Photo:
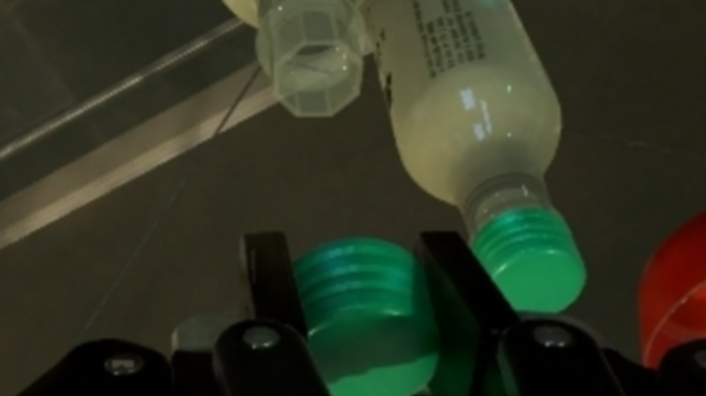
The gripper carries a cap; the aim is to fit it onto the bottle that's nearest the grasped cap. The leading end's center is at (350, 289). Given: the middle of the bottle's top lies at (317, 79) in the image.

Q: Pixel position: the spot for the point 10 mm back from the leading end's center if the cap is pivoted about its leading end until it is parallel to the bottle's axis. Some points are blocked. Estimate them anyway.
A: (356, 331)
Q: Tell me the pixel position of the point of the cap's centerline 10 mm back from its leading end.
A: (357, 332)
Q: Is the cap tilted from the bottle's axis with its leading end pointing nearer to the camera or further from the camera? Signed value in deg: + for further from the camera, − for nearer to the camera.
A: -1
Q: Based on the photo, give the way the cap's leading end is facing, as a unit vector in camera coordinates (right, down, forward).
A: [0.02, -0.71, 0.71]
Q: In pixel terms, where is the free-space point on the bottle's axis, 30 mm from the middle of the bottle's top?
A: (330, 160)
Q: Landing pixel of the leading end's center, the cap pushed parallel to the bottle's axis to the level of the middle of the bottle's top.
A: (319, 97)
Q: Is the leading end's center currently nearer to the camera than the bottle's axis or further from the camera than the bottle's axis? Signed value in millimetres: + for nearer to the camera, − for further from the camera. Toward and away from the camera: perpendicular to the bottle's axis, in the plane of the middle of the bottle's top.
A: -4.6
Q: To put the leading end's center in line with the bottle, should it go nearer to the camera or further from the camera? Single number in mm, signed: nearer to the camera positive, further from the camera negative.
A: 4.6
